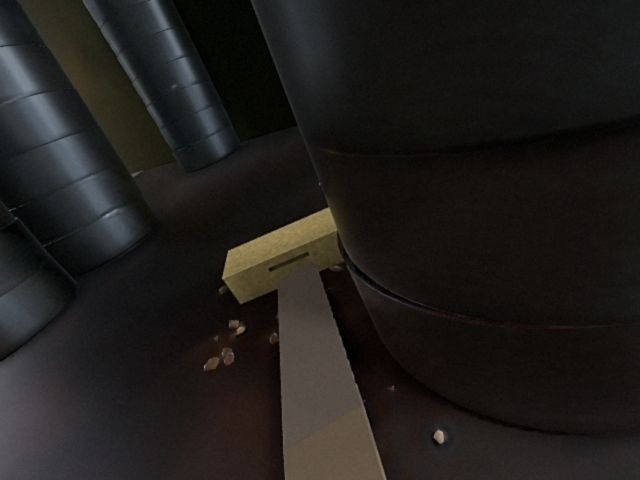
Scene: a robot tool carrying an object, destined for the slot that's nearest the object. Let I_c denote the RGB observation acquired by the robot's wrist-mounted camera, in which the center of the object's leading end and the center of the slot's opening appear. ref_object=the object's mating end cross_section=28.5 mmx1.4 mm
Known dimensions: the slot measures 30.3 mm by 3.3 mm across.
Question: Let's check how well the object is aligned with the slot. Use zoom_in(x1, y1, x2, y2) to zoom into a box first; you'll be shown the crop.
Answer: zoom_in(160, 190, 420, 450)
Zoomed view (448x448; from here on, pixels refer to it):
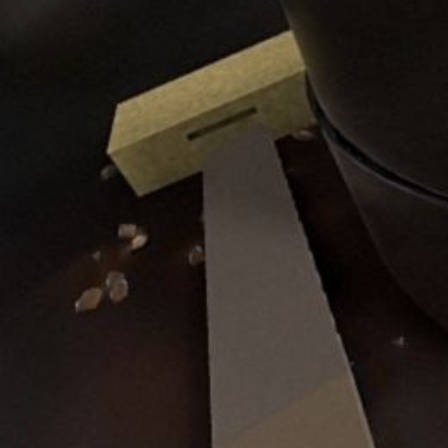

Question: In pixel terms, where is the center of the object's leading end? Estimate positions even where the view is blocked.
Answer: (234, 138)

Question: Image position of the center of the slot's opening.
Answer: (221, 123)

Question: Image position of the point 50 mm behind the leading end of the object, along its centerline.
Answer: (247, 214)

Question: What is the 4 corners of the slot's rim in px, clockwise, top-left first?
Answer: (186, 135), (254, 106), (257, 112), (189, 141)

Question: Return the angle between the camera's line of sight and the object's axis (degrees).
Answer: 27°

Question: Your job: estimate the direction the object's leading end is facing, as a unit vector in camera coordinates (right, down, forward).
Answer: [-0.15, -0.36, 0.92]

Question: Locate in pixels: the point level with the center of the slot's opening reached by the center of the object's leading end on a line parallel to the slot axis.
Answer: (231, 114)

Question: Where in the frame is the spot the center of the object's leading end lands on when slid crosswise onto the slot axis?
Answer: (224, 147)

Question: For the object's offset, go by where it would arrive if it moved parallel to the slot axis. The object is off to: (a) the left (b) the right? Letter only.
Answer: b

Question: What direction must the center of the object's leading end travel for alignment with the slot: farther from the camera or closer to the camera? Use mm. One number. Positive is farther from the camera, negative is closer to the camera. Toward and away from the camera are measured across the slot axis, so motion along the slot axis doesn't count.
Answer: 3.8

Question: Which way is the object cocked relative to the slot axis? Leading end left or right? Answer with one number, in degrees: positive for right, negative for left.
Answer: -1

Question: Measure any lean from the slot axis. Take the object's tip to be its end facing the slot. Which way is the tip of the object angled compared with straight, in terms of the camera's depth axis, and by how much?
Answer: Away from the camera, 7°

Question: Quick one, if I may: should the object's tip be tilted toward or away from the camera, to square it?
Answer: Toward

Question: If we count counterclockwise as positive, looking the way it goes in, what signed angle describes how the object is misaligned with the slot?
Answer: 8°

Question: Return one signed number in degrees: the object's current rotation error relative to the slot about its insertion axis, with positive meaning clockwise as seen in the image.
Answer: -8
